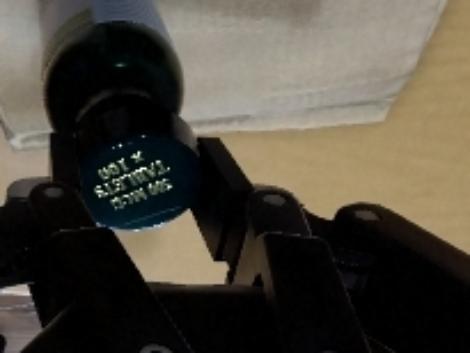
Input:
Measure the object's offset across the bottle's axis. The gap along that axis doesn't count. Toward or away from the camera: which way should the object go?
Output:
Toward the camera

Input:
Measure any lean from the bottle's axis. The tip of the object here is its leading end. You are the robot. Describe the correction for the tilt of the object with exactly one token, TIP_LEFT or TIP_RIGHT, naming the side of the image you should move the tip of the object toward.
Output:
TIP_LEFT

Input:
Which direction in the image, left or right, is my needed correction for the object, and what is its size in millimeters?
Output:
Left, 1.5 mm

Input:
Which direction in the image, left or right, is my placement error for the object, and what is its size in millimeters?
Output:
Right, 1.5 mm

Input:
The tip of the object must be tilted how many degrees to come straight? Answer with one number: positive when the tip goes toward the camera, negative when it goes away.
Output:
-5°
